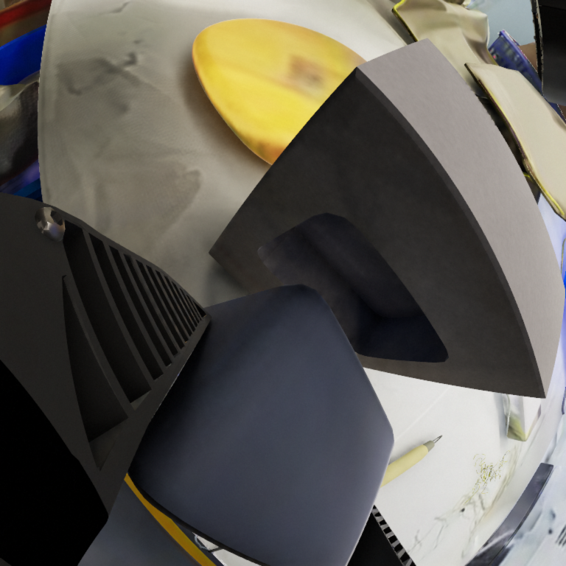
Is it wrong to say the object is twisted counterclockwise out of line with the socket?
Yes
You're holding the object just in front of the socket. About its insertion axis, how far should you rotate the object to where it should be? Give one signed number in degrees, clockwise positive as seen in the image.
-8°
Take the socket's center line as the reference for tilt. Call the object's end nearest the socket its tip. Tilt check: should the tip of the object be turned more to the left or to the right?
right
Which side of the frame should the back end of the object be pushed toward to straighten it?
Left
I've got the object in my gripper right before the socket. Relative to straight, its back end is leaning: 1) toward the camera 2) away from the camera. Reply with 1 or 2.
1
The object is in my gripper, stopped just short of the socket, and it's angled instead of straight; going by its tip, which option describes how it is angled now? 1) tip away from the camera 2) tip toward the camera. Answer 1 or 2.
1
